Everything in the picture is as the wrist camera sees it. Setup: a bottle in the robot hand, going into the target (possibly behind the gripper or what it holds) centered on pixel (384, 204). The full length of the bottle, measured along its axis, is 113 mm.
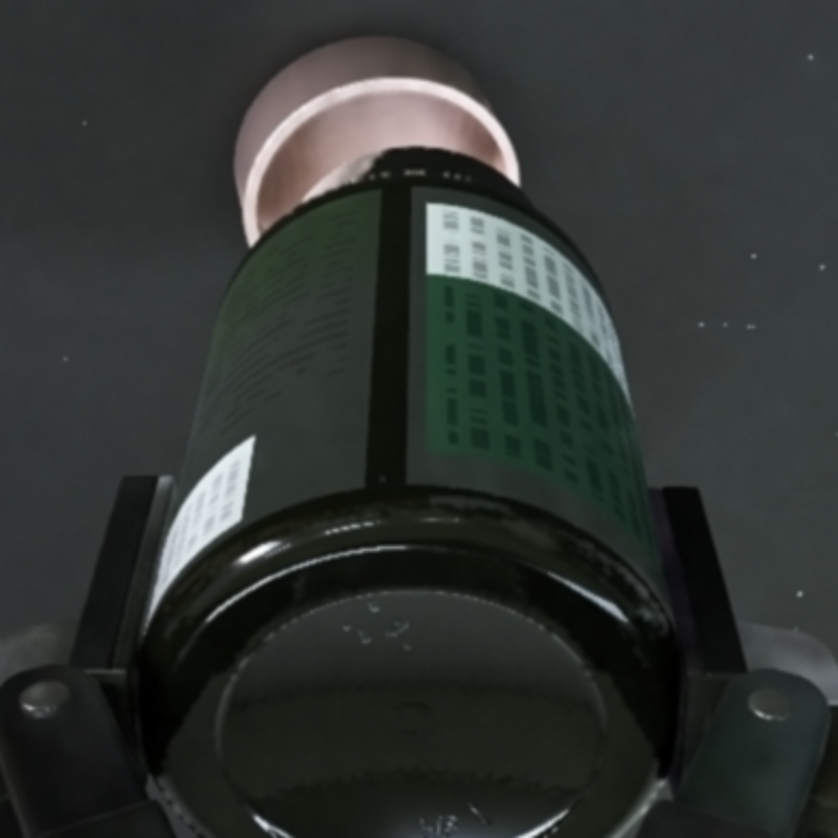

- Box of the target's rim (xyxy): [257, 90, 506, 308]
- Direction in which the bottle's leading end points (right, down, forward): [-0.03, -0.52, 0.85]
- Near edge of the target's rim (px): (345, 97)

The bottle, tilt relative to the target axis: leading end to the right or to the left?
Right

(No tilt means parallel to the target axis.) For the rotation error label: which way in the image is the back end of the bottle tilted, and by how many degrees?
Left, 10°

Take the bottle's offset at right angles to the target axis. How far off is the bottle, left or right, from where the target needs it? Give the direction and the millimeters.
1 mm right

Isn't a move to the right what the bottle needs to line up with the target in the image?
No
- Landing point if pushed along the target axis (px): (386, 187)
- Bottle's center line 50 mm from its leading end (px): (415, 431)

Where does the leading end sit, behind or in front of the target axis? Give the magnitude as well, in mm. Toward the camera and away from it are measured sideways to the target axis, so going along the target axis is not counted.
In front, 3 mm

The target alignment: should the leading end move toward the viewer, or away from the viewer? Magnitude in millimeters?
Away, 3 mm
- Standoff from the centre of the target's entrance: 28 mm
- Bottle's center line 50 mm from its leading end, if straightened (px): (486, 458)
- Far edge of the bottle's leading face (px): (453, 382)
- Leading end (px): (417, 271)

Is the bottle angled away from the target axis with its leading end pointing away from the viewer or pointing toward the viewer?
Away

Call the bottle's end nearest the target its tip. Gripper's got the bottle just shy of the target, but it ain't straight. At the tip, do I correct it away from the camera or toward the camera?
Toward
